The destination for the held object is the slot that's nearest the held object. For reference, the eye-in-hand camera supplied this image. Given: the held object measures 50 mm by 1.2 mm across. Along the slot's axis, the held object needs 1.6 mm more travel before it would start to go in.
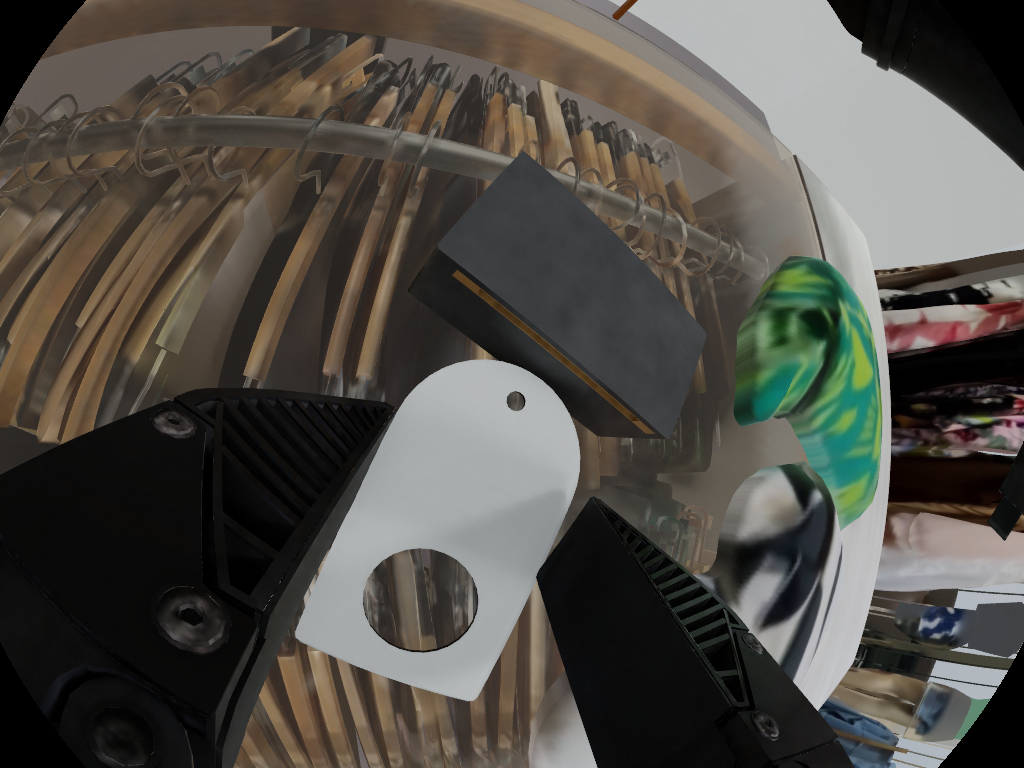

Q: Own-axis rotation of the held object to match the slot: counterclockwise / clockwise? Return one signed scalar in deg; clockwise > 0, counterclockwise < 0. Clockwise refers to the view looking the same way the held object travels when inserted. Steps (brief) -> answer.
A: Across its leading end, its midline runs from (501, 356) to (555, 387)
Matched to the slot, that would run from (503, 355) to (553, 388)
So it's rolled about 9° counterclockwise
So: 9

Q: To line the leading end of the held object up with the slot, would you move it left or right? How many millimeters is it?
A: Right, 6.7 mm

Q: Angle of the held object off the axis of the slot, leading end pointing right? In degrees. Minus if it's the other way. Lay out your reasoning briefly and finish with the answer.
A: Leading end at (528, 372)
50 mm back along its center line: (445, 550)
If it were straight, that would be at (429, 542)
The difference has a component of 18.4 px right
At about 4.17 px/mm, that's 18.4 / 4.17 = 4.4 mm
Its back end leans asin(4.4 / 50) = 5° that way, so its leading end points left
So: -5

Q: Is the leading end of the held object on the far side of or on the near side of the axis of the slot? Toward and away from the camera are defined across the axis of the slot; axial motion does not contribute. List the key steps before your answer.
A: Leading end at (528, 372), slot at (566, 362)
Gap along the axis ≈ 1.6 mm
Pushed straight in, it lands at (531, 367)
Its miss has a component of 21.5 px to the far side
Scale that way ≈ 1.57 px/mm
Offset = 21.5 / 1.57 = 13.7 mm
So: Far side

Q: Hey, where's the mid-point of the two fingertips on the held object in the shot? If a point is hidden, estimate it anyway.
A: (471, 496)

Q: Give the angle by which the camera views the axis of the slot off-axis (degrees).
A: 66 degrees

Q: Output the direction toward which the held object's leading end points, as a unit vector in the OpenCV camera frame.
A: [0.41, -0.86, 0.30]
